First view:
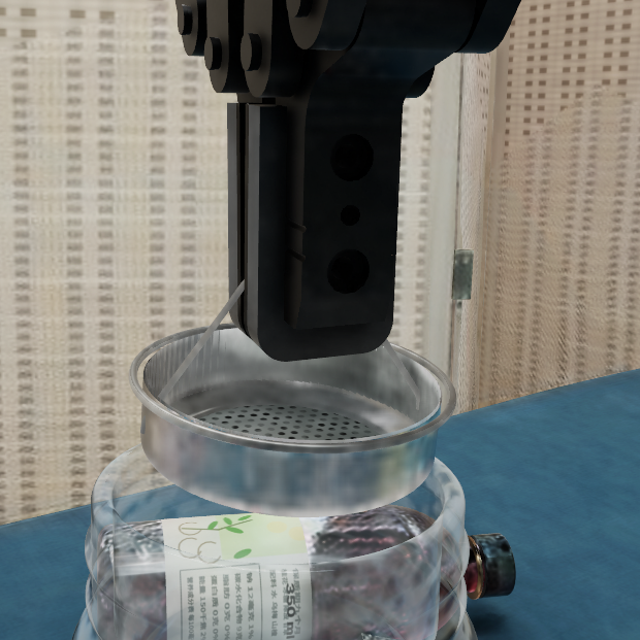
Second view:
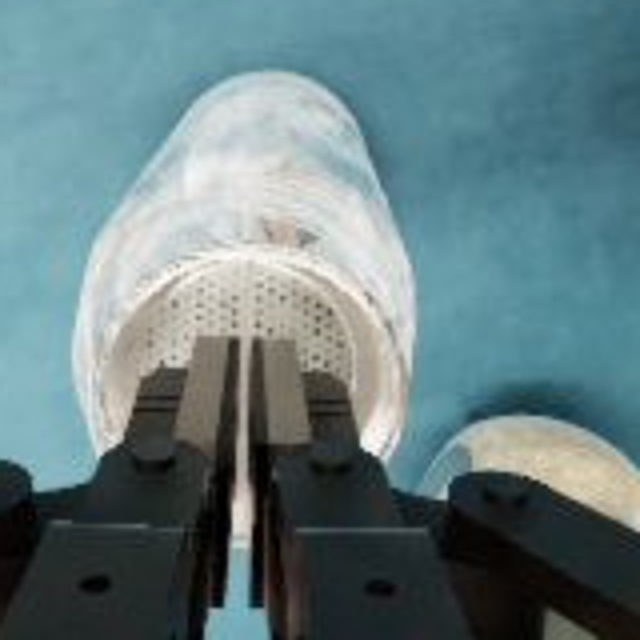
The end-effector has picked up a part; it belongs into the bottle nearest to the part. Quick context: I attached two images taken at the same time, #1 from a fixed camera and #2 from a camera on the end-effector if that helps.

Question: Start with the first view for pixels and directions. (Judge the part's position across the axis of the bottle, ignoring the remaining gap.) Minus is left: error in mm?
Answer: 1.1 mm
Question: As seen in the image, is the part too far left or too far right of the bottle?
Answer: Too far right
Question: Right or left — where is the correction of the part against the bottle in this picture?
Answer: Left
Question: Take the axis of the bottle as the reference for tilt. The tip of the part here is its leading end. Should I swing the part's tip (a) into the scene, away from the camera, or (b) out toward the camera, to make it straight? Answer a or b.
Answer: b
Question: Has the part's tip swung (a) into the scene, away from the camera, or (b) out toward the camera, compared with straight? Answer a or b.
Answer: a
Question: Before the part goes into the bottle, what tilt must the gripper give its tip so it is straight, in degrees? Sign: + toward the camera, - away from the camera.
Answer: +4.7°
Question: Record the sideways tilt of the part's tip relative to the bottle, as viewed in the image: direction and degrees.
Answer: Left, 3.3°
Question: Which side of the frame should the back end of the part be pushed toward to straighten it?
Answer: Left
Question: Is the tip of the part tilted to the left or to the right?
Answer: The tip is tilted to the left.
